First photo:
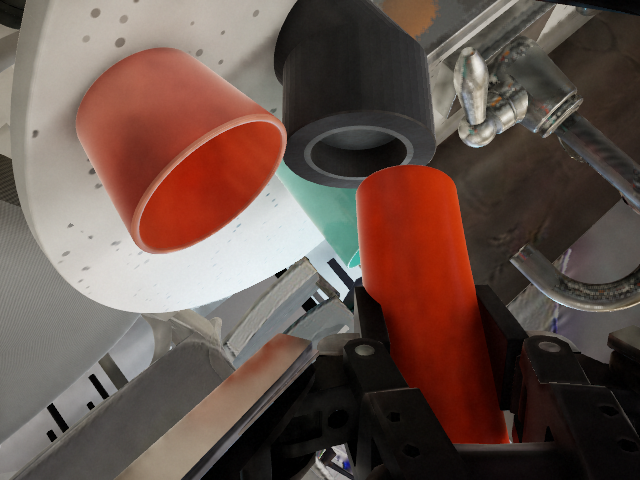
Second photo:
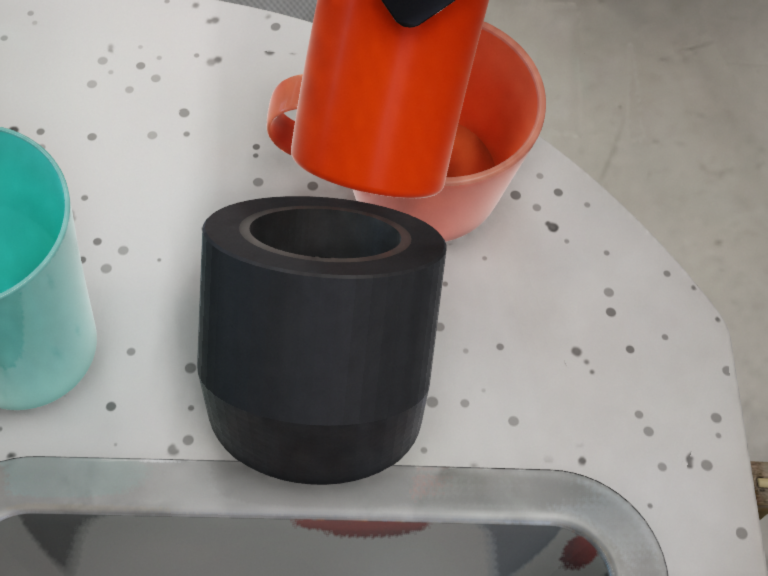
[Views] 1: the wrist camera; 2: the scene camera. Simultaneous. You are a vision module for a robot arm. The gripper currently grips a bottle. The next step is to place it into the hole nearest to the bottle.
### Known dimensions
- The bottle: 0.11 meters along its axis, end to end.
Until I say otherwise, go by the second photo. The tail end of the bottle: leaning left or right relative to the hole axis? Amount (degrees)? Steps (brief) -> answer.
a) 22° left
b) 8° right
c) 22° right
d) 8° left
Leading end at (366, 174)
30 mm back along its center line: (398, 36)
If it were straight, that would be at (379, 34)
The difference has a component of 19.4 px right
At about 4.83 px/mm, that's 19.4 / 4.83 = 4.0 mm
Its tail end leans asin(4.0 / 30) = 8° that way, so its leading end points left
Answer: b
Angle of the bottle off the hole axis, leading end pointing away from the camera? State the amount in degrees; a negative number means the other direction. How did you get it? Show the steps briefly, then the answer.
Leading end at (366, 174)
30 mm back along its center line: (398, 36)
If it were straight, that would be at (379, 34)
The difference has a component of 0.4 px away from the camera
At about 0.73 px/mm, that's 0.4 / 0.73 = 0.5 mm
Its tail end leans asin(0.5 / 30) = 1° that way, so its leading end points toward the camera
Answer: -1
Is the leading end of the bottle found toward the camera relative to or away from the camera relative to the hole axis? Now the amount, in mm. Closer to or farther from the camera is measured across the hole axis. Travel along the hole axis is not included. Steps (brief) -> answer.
The second photo: leading end at (366, 174), hole at (325, 231)
The first photo: leading end at (405, 191), hole at (358, 155)
Let g be the gap along the axis, d the offset away from the second photo's camera, and s the offset to the right in the second photo
s ≈ 7.9 mm
In the second photo it looks 13.2 mm out along the axis: 0.95 g + 0.32 d - 0.01 s = 13.2
In the first photo it looks 15.6 mm across the axis (right is positive): -1.0 d + 0.07 s = 15.6
Solving: g = 19.0 mm, d = -15.0 mm
Answer: 15.0 mm toward
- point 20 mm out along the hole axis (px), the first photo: (360, 204)
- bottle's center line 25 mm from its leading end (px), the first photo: (409, 256)
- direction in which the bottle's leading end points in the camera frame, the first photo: [0.01, -0.88, 0.47]
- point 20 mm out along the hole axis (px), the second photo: (332, 149)
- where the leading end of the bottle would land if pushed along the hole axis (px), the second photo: (358, 256)
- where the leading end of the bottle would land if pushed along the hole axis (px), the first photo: (401, 143)
